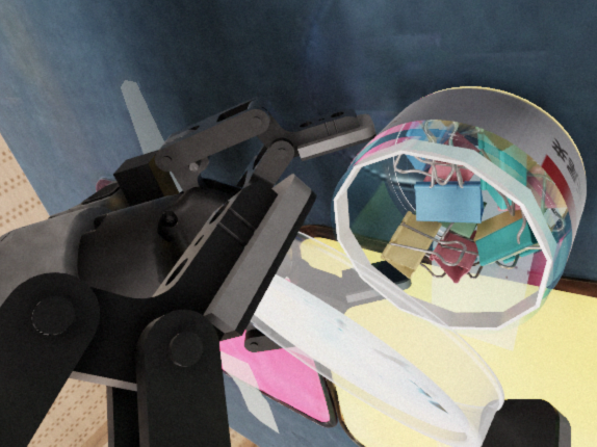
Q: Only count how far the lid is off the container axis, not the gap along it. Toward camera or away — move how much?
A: 17.0 mm away from the camera.
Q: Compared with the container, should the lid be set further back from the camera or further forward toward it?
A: Further back
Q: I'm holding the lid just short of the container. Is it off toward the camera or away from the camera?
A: It's off toward the camera.
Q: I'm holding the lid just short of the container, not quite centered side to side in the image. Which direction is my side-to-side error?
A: Leftward.
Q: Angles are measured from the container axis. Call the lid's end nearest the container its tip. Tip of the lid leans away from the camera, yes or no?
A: No
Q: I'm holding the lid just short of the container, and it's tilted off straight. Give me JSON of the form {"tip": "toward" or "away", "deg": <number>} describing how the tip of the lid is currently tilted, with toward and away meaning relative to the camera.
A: {"tip": "toward", "deg": 19}
